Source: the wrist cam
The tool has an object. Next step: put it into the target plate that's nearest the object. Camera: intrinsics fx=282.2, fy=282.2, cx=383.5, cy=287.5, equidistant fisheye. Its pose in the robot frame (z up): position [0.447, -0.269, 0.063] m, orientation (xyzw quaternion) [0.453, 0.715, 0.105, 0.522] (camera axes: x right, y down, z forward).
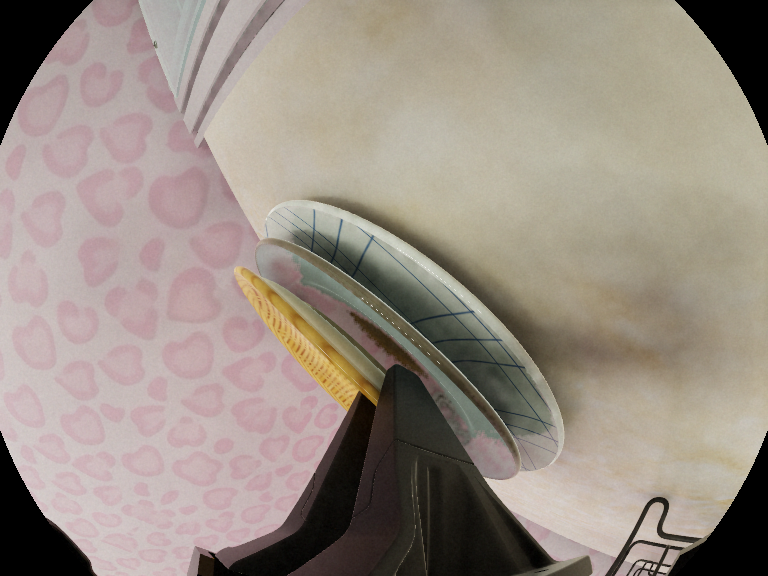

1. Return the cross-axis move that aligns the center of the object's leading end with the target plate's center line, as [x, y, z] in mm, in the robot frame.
[21.1, 7.0, 0.0]
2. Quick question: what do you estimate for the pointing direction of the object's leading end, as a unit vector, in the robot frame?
[0.00, 0.01, -1.00]
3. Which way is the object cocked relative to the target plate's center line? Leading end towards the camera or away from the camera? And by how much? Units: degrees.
0°
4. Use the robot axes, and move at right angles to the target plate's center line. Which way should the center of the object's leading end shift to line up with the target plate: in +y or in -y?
+y
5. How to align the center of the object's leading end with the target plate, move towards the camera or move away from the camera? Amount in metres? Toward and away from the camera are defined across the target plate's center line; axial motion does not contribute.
Unclear from this view: somewhere between 0.0060 m away and 0.0240 m away. I'd look again from closer, or from another side.
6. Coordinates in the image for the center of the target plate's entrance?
x=366, y=382
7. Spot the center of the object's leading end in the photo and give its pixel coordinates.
x=355, y=369
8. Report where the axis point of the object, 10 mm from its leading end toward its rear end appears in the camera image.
x=344, y=381
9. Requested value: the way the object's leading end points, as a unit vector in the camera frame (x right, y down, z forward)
[0.66, -0.62, 0.43]
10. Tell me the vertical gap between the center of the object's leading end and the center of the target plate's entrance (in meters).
0.0023
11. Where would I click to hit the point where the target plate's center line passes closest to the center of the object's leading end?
x=364, y=384
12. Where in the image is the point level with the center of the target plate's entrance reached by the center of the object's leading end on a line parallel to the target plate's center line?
x=357, y=366
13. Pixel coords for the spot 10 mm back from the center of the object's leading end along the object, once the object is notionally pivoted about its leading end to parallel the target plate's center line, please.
x=344, y=381
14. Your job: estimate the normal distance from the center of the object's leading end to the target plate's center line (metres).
0.0222
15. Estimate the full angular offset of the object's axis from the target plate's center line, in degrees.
0
